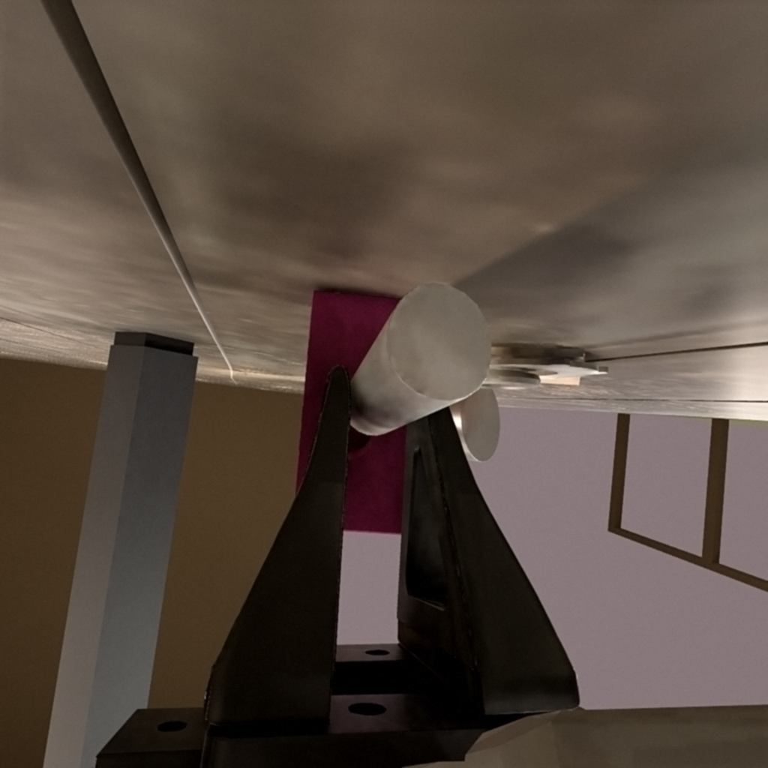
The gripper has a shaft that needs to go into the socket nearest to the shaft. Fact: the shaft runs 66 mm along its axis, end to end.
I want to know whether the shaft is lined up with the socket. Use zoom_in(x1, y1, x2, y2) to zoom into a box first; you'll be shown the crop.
zoom_in(290, 310, 500, 520)
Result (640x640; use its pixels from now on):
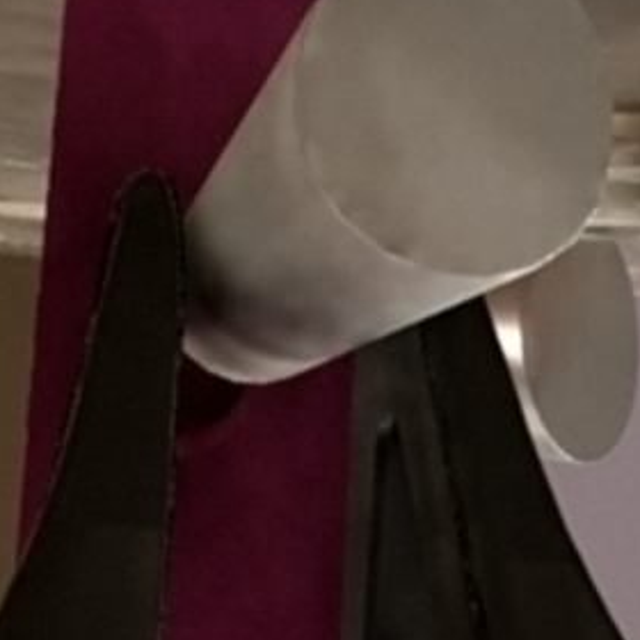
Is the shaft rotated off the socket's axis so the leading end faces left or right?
Left
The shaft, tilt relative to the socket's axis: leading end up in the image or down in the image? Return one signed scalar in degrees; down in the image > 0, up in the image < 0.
9
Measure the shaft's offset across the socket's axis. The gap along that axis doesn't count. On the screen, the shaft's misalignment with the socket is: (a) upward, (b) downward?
(a) upward
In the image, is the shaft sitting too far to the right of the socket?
Yes
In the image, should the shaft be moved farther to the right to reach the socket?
No
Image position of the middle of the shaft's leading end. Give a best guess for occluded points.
x=250, y=287
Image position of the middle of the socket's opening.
x=169, y=365
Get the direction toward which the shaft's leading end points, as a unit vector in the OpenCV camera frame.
[-0.23, 0.20, 0.95]
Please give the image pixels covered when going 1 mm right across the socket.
8.8
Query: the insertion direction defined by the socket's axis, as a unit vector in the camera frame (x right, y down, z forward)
[-0.05, 0.05, 1.00]
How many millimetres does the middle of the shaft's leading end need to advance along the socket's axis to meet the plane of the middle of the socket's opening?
Unclear from nearly end-on: about 5 to 22 mm. A look from the side would help.
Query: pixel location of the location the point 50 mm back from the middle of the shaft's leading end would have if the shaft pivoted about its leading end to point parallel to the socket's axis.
x=269, y=281
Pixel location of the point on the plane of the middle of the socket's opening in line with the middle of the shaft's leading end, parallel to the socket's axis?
x=246, y=288
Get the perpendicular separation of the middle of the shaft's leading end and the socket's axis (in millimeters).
12 mm
